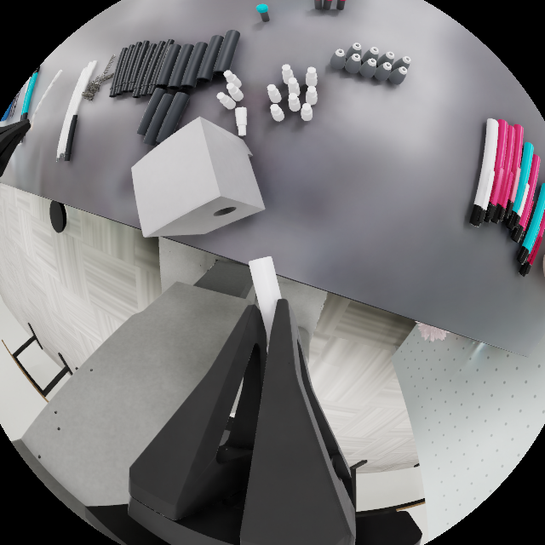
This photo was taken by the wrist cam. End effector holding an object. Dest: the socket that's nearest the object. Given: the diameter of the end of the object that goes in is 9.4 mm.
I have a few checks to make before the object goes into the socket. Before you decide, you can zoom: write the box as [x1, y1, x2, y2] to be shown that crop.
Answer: [120, 140, 310, 330]
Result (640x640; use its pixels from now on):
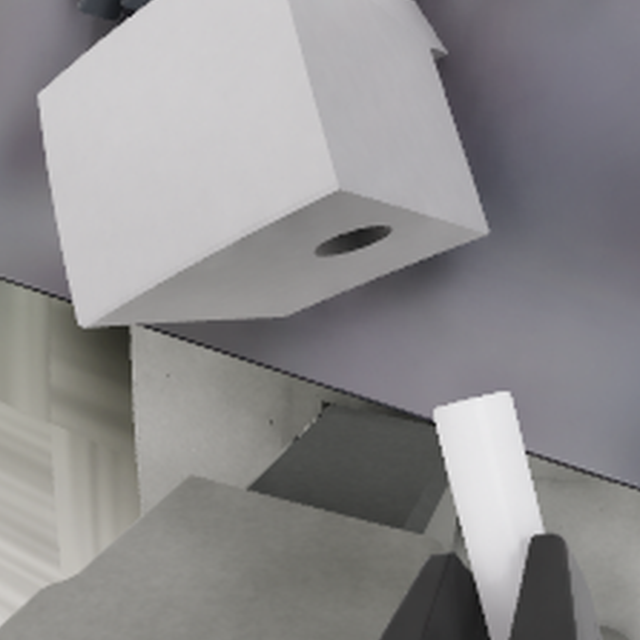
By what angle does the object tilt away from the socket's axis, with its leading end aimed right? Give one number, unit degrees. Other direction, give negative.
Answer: 4
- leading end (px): (470, 399)
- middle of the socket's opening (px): (352, 241)
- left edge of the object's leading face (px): (431, 409)
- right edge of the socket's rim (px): (392, 229)
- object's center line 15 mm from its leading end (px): (500, 520)
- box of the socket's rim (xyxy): [312, 225, 392, 256]
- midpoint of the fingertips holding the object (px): (508, 567)
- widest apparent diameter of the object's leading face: 80 px
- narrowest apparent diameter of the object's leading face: 2 px
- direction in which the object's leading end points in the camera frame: [-0.23, -0.97, -0.06]
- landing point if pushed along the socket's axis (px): (414, 218)
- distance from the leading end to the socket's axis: 8 mm
